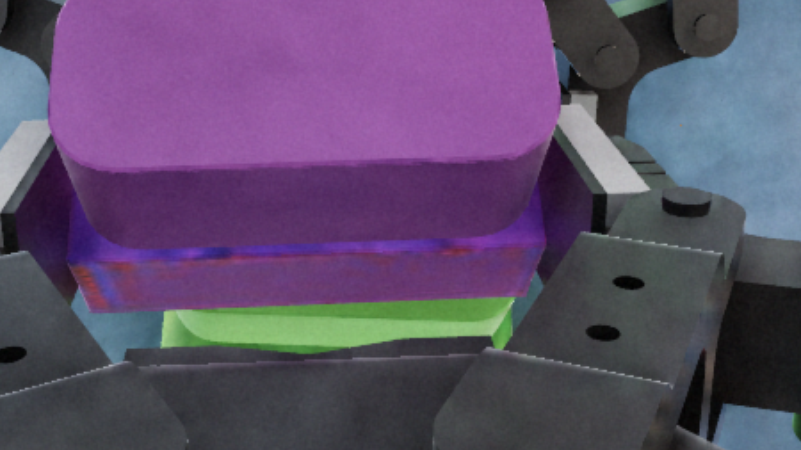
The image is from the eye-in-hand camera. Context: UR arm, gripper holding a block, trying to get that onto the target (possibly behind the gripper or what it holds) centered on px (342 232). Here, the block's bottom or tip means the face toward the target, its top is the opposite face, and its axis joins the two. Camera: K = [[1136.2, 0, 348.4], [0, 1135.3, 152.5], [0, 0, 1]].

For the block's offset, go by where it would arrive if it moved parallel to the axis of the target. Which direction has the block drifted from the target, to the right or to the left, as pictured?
It has drifted to the left.
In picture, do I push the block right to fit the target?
Yes
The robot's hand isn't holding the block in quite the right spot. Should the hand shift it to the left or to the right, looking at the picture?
It should shift it to the right.
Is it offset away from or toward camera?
Toward
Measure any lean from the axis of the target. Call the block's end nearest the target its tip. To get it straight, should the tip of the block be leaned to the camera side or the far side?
Lean it 6° to the far side.
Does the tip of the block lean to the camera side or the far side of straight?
It leans to the camera side, by 6°.
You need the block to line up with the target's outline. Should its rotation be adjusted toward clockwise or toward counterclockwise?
It should be adjusted toward clockwise.
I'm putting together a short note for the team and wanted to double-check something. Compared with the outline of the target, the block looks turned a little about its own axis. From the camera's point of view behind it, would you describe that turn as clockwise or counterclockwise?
Counterclockwise
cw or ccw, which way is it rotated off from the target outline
ccw
